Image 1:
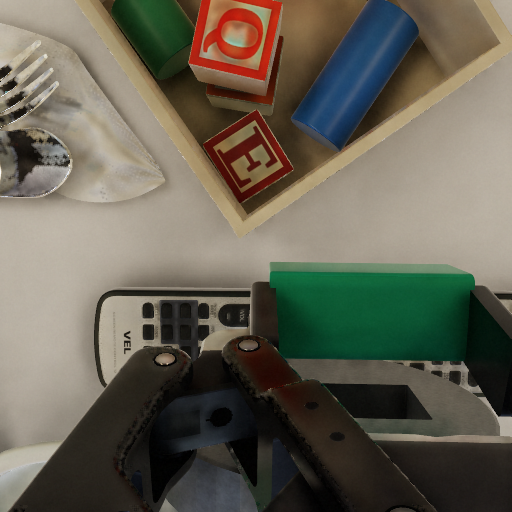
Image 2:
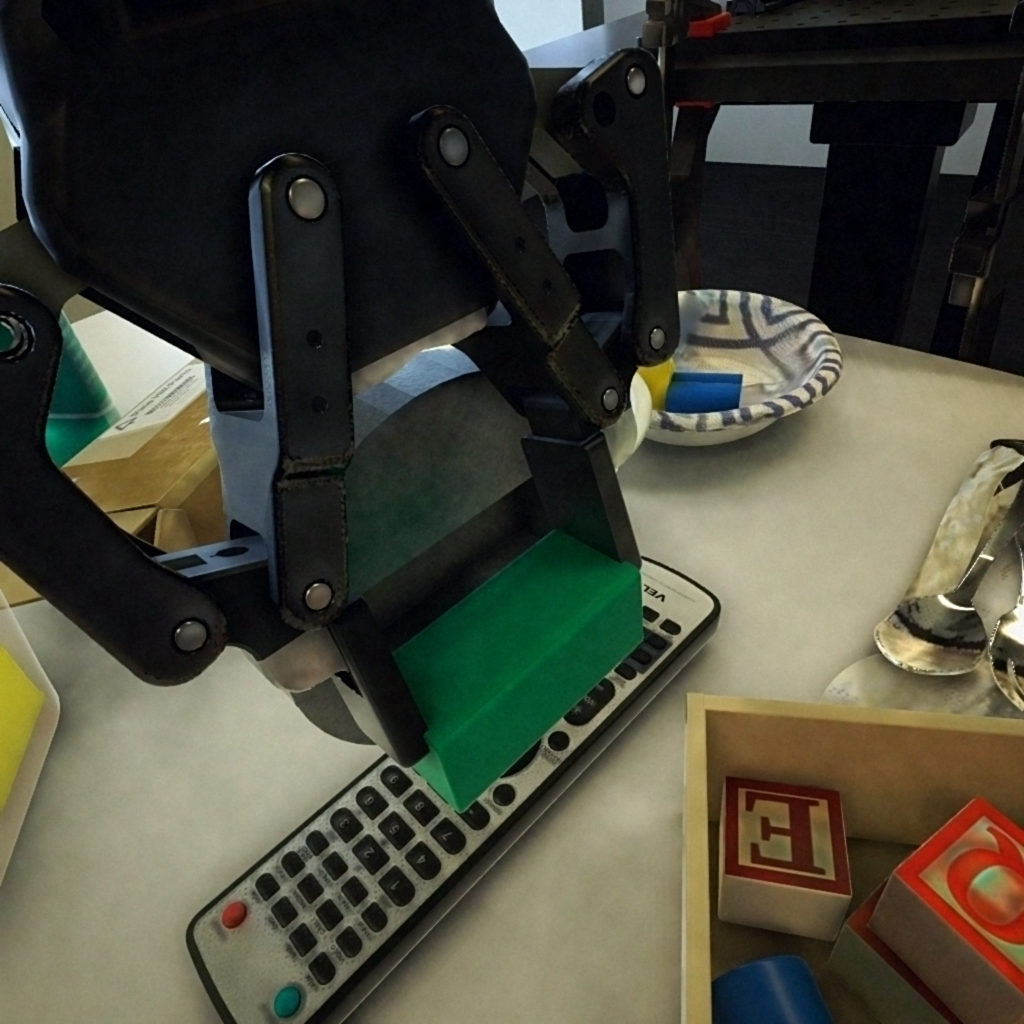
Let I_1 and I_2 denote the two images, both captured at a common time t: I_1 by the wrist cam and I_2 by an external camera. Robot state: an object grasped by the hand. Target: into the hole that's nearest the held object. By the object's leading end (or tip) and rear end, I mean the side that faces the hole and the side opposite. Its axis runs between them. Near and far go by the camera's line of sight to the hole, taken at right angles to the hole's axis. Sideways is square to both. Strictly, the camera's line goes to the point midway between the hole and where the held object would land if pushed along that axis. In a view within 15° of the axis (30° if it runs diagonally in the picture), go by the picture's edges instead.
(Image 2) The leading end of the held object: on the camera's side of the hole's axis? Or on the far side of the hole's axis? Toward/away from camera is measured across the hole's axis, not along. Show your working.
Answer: Image 2: leading end at (475, 628), hole at (469, 569)
Image 1: leading end at (361, 349), hole at (320, 398)
Let g be the gap along the axis, d the offset away from image 2's camera, and s the offset downward in image 2
s ≈ 11.2 mm
In image 2 it looks 9.1 mm out along the axis: 0.78 g + 0.62 d - 0.02 s = 9.1
In image 1 it looks 12.7 mm across the axis (right is positive): -0.56 d + 0.83 s = 12.7
Solving: g = 16.8 mm, d = -6.1 mm
Answer: Camera's side
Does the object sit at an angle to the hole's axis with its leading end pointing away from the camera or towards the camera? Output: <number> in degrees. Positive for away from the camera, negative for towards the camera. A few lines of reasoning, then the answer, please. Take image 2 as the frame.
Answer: If it were straight, the object would be seen about 55° from end-on
It's seen about 54° from end-on
Its rear end leans 55 - 54 = 1° towards the camera, so its leading end points away from the camera
Answer: 1
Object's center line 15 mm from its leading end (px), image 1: (363, 303)
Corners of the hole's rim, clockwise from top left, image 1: (226, 381), (407, 384), (433, 419), (218, 415)
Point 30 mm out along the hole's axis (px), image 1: (323, 308)
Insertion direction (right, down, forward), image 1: [-0.01, 0.99, 0.11]
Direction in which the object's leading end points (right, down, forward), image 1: [-0.01, 0.99, 0.12]
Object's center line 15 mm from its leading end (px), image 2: (518, 660)
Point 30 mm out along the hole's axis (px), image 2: (551, 625)
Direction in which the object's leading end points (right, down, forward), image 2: [-0.69, -0.38, 0.62]
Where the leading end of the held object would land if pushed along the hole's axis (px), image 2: (431, 596)
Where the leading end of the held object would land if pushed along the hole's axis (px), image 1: (359, 399)
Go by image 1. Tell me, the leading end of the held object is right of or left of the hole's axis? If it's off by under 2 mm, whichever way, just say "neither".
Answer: Right
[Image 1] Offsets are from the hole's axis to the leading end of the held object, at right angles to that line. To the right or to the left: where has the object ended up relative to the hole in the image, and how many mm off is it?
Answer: To the right, 12.6 mm
